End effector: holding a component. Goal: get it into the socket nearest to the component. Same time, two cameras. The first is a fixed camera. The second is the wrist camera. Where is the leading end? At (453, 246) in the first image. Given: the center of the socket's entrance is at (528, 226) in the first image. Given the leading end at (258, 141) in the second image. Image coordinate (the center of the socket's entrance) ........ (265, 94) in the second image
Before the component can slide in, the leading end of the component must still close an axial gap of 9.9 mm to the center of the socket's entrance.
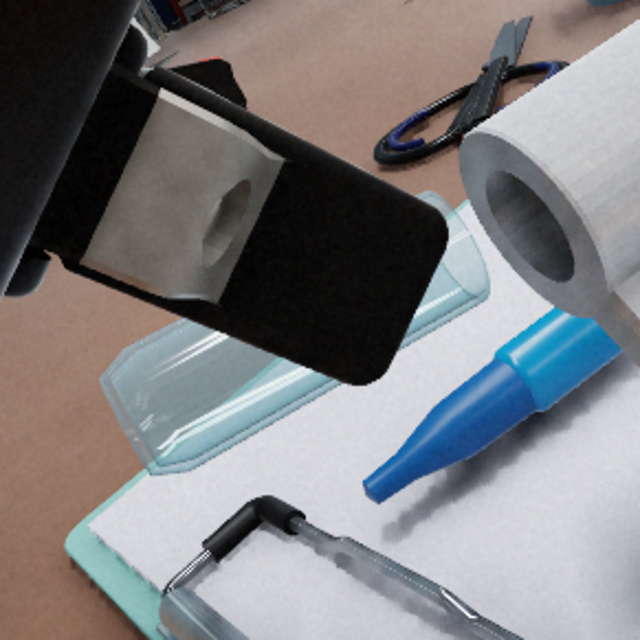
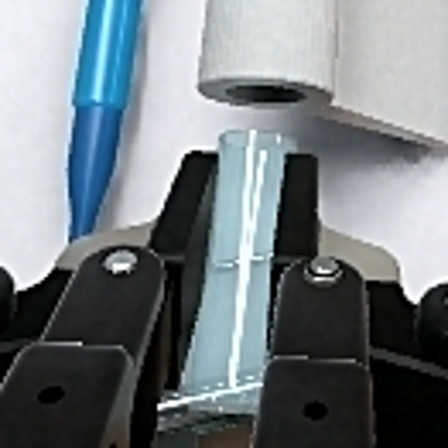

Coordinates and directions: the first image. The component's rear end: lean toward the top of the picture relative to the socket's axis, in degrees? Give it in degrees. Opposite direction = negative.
5
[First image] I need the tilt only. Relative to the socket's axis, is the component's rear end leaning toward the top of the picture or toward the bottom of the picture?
up
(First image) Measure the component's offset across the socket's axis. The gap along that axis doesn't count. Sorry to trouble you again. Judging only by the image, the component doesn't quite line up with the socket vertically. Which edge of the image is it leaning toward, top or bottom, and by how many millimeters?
Top, 3 mm
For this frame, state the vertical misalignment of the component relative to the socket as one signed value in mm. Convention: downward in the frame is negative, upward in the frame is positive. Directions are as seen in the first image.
+3 mm
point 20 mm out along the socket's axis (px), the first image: (401, 314)
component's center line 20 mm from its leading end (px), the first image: (314, 323)
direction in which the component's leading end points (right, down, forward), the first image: [0.86, -0.46, 0.20]
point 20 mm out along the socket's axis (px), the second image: (257, 198)
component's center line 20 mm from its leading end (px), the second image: (245, 250)
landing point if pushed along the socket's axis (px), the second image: (262, 90)
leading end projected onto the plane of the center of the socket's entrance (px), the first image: (515, 204)
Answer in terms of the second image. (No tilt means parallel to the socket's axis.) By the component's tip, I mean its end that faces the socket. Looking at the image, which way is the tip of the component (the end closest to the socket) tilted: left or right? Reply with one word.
right
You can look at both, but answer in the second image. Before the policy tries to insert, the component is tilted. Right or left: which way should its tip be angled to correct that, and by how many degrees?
Left, 2 degrees
